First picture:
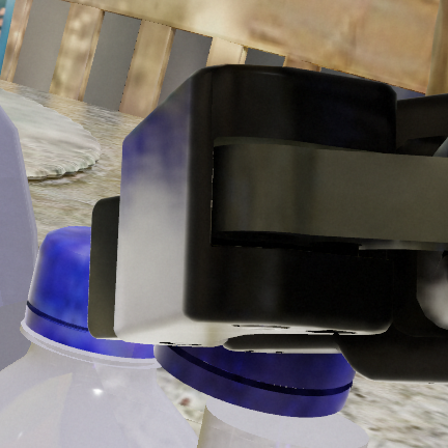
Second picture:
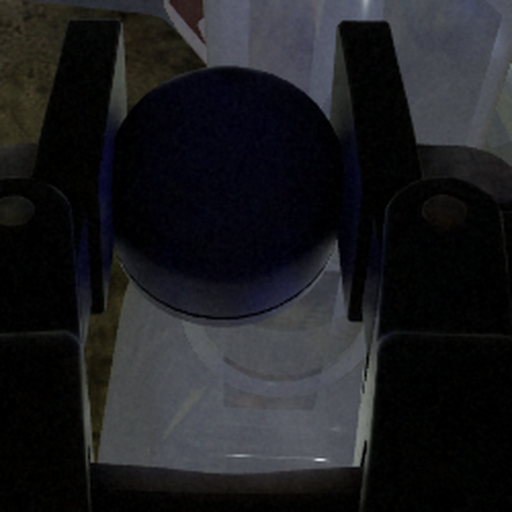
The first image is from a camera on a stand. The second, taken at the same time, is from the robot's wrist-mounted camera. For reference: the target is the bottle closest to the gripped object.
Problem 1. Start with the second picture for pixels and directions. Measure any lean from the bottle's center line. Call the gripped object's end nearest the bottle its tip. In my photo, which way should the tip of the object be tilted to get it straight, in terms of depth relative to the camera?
Toward the camera

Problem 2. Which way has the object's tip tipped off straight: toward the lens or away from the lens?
Away from the lens, by 6°.

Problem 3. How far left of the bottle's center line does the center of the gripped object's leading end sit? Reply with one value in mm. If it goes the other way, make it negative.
8.9

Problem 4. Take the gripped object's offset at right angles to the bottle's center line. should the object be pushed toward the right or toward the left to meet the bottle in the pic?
toward the right
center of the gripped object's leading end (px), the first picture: (249, 375)
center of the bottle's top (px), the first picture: (287, 419)
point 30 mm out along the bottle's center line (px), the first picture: (330, 235)
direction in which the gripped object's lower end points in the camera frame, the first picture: [-0.26, 0.93, 0.25]
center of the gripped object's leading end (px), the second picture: (225, 223)
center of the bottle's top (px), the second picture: (288, 249)
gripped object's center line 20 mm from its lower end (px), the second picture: (224, 159)
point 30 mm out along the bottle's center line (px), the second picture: (300, 133)
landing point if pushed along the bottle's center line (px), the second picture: (225, 246)
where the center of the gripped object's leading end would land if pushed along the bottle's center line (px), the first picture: (239, 417)
